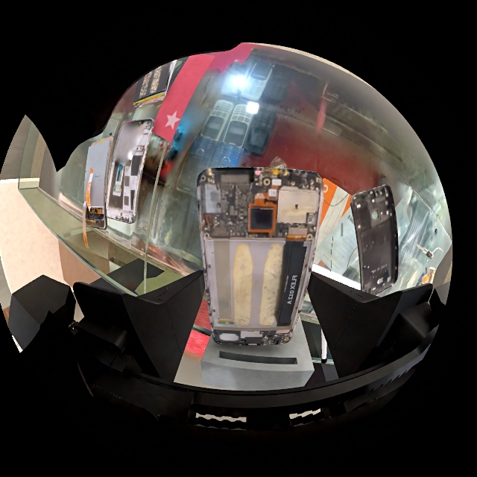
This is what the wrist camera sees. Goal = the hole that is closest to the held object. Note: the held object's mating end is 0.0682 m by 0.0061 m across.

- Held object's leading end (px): (251, 343)
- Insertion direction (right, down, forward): [-0.08, 0.97, 0.22]
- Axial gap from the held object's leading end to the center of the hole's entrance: 8.3 mm

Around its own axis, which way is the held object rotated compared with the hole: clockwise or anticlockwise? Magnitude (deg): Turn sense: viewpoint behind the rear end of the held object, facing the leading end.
5° anticlockwise

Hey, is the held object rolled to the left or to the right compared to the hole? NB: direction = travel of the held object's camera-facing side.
Right
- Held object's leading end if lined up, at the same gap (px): (259, 353)
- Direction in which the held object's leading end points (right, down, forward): [0.00, 0.94, 0.35]
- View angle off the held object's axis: 34°
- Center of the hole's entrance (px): (258, 359)
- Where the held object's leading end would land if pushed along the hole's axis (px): (250, 348)

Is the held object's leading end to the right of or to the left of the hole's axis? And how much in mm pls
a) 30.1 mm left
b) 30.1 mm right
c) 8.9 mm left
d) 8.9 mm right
c

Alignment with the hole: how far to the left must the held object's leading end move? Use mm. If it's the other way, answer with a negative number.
-8.9

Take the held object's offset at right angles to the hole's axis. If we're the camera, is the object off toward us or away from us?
away from us

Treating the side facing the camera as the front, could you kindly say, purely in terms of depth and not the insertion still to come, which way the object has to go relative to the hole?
Toward the front
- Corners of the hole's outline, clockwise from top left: (219, 350), (296, 357), (297, 364), (217, 357)

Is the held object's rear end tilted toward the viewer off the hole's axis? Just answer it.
Yes

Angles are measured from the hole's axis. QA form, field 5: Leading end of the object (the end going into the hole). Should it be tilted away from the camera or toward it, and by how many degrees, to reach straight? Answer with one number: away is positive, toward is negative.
-9°
